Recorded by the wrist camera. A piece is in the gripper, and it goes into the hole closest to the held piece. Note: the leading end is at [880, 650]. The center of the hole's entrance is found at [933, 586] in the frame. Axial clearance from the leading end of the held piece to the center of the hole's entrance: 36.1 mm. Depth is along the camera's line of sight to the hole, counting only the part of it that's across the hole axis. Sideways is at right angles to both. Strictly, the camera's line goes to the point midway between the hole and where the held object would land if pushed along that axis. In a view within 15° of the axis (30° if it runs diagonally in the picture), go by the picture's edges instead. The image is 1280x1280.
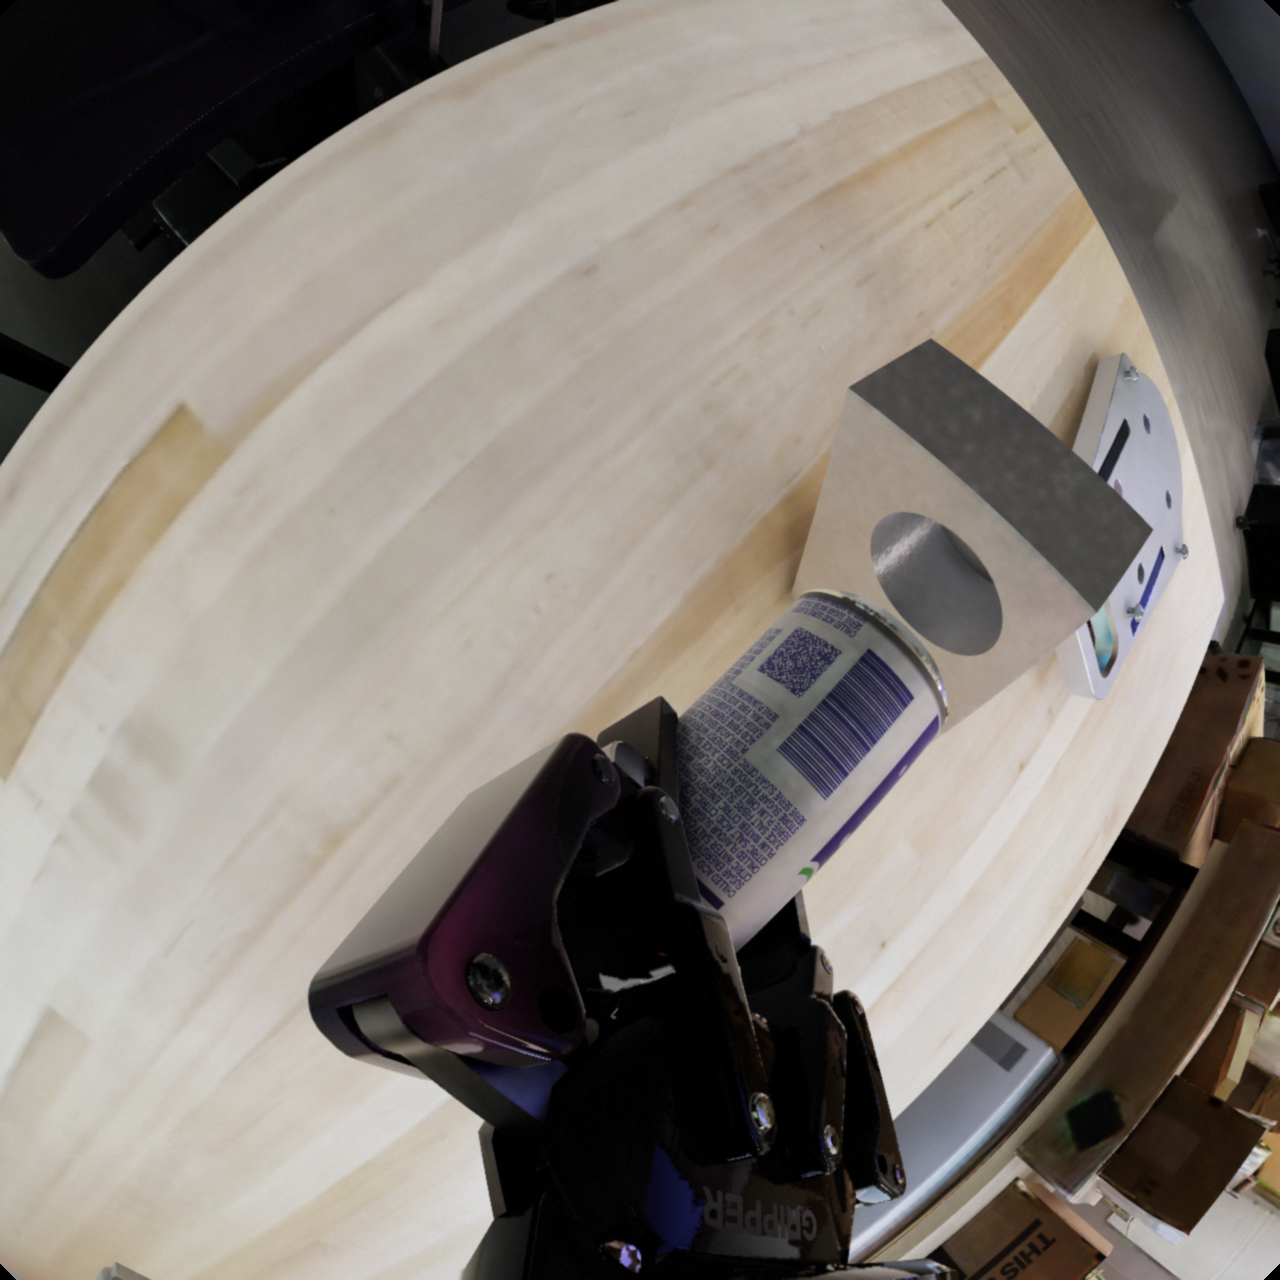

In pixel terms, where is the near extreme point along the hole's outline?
[971, 548]

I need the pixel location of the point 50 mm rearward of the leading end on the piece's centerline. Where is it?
[757, 784]

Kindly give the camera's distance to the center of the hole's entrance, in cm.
20.2 cm

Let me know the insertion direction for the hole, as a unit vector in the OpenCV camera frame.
[0.79, -0.58, 0.19]

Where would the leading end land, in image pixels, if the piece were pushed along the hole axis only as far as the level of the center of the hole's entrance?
[956, 579]

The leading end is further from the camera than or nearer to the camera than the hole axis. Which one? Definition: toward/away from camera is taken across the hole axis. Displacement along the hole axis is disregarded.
Nearer

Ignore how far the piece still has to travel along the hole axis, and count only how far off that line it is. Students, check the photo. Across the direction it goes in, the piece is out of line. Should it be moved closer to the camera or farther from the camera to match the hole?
Farther

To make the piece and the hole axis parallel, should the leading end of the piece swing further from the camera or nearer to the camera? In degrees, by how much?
Further, 4°

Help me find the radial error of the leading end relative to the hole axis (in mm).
12.5 mm
